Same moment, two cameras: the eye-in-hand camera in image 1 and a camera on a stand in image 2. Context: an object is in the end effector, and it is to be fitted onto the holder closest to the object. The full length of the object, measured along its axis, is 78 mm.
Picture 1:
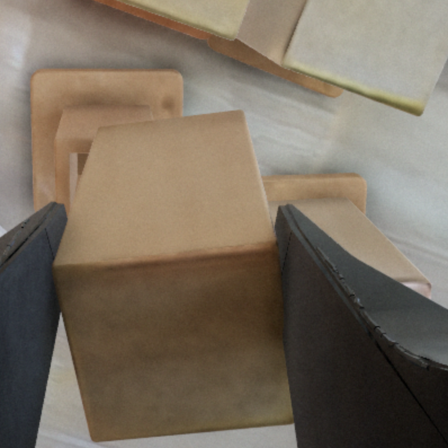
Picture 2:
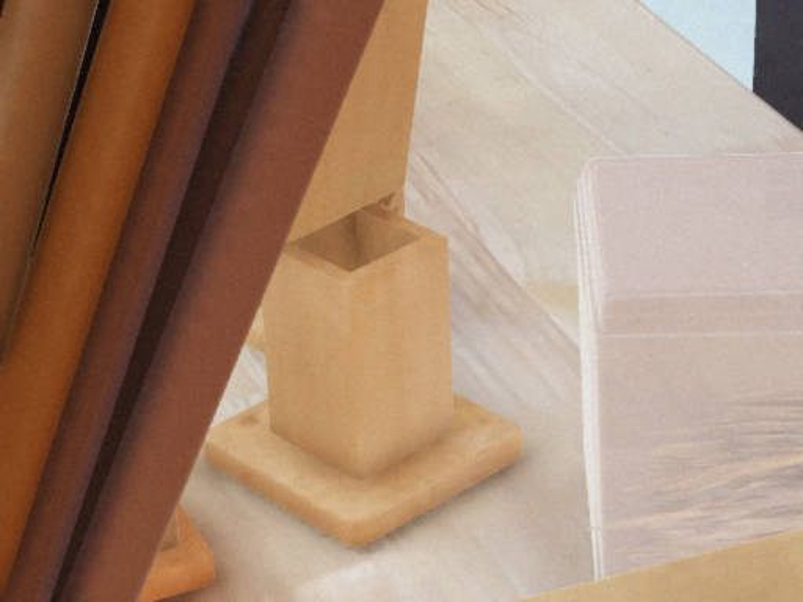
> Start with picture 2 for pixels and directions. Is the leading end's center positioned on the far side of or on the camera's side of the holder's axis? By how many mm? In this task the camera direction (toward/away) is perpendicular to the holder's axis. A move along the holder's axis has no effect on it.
Far side, 14.2 mm

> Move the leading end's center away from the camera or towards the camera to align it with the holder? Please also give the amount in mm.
Towards, 14.2 mm

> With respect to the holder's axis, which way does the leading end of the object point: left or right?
Left

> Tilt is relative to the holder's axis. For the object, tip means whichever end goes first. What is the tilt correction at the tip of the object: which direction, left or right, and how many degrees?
Right, 8°

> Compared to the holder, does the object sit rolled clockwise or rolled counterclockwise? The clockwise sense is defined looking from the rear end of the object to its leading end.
Counterclockwise

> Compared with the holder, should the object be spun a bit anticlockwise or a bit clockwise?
clockwise
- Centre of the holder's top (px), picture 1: (107, 188)
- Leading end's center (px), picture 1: (179, 185)
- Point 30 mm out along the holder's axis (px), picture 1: (107, 223)
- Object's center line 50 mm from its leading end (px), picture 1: (179, 274)
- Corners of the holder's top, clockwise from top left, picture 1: (53, 138), (160, 137), (159, 235), (55, 237)
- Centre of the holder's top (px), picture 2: (352, 237)
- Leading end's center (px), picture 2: (278, 180)
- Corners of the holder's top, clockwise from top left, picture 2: (254, 239), (355, 192), (451, 236), (349, 286)
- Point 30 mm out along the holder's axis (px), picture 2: (347, 117)
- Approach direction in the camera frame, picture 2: [0.03, 0.87, 0.50]
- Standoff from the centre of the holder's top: 8.2 mm
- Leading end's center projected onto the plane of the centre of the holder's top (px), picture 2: (280, 212)
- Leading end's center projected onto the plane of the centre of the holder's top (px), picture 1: (177, 177)
